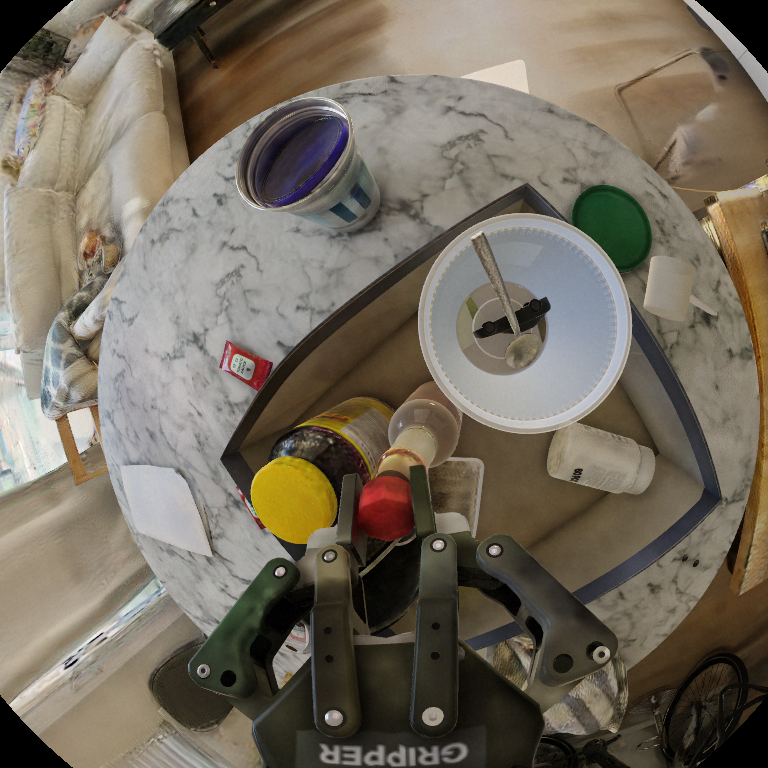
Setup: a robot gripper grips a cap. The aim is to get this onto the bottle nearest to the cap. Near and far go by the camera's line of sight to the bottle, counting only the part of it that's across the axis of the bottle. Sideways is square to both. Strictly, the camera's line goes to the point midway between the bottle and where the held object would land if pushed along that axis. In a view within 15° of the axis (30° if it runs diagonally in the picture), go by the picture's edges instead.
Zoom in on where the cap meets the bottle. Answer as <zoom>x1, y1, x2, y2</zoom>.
<zoom>320, 450, 430, 560</zoom>
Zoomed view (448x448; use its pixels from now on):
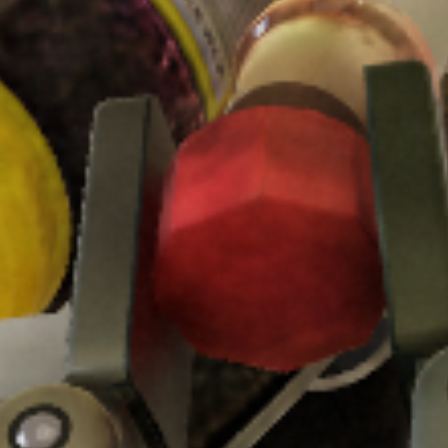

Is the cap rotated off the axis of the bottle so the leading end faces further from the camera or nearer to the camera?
Nearer

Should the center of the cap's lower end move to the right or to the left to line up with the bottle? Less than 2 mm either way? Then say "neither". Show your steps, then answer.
Leading end at [276, 195], bottle at [293, 154]
Gap along the axis ≈ 9.6 mm
Pushed straight on, it lands at [298, 157]
Its miss has a component of 5.2 px to the right
Scale that way ≈ 8.85 px/mm
Offset = 5.2 / 8.85 = 0.6 mm
=> neither

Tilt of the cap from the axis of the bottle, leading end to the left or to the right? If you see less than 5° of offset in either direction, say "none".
Left

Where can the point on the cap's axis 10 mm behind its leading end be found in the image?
[274, 259]

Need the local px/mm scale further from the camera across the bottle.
7.7

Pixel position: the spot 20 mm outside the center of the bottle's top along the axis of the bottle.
[245, 238]

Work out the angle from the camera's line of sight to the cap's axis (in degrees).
41°

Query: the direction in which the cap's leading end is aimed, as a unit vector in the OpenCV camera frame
[0.03, -0.38, 0.93]
